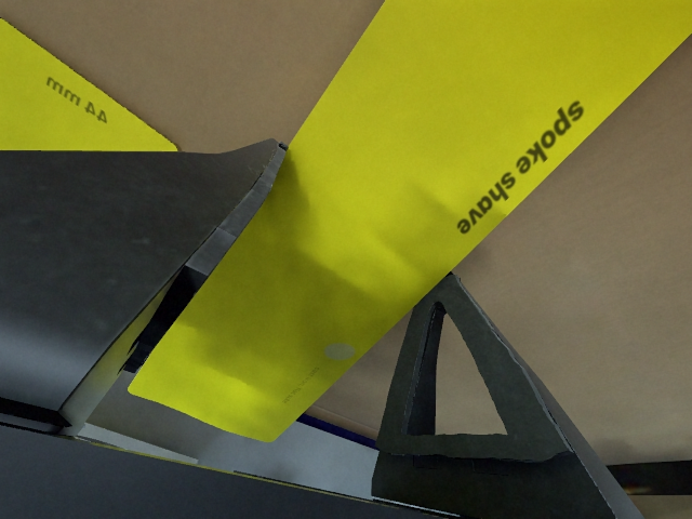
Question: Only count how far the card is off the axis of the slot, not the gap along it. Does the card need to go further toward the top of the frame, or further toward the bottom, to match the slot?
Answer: Further toward the top

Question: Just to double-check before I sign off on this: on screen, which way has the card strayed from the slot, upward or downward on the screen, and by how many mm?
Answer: Downward, 1.2 mm

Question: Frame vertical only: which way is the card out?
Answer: Toward the bottom

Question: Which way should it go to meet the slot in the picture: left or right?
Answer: Left

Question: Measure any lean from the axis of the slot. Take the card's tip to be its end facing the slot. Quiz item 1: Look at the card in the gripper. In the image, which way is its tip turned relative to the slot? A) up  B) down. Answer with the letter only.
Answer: B

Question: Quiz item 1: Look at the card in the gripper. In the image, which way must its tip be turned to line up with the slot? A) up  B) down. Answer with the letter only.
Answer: A

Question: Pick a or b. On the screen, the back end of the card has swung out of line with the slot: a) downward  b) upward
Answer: b
